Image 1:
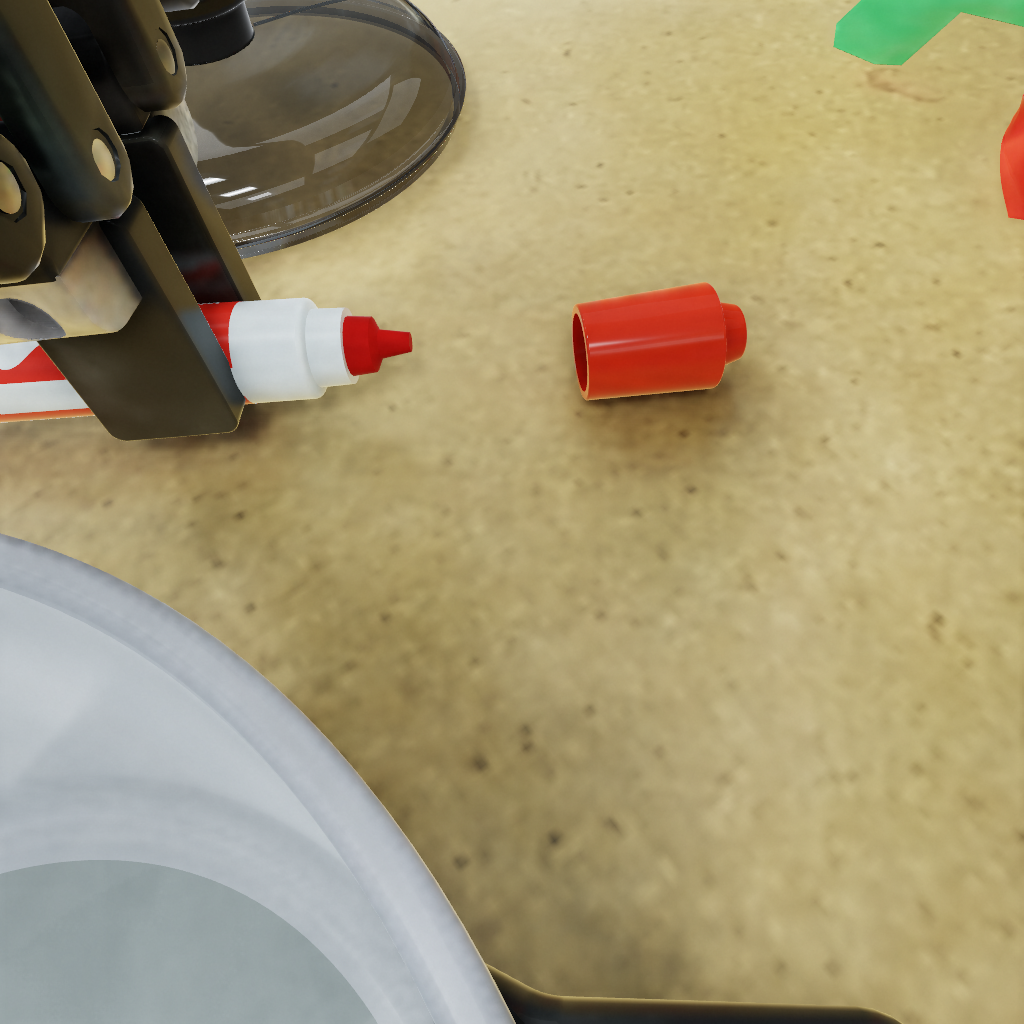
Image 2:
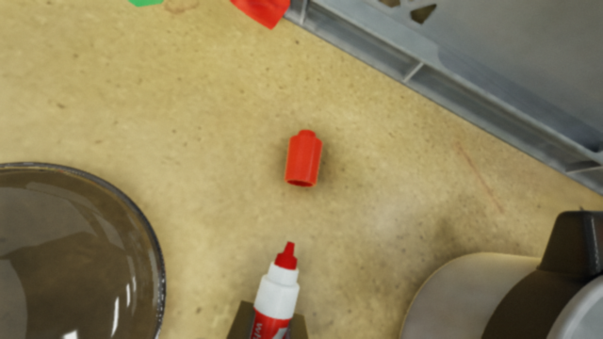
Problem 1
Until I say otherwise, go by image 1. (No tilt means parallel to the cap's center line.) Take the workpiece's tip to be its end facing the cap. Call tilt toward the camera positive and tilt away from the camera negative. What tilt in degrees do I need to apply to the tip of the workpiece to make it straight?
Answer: -6°
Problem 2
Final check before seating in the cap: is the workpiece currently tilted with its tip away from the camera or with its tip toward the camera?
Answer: It is tilted with its tip 6° toward the camera.
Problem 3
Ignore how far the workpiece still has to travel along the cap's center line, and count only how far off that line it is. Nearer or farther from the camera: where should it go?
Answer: farther
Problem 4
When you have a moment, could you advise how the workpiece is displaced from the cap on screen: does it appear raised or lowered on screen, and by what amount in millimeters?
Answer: Raised, 5 mm
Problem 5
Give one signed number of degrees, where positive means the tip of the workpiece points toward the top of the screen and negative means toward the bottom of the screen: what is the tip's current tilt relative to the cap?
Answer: -3
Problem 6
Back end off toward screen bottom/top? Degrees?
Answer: Toward screen top, 3°
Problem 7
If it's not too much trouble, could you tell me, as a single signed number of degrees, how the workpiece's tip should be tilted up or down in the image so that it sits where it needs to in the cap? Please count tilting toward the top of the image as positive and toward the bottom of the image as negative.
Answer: +3°
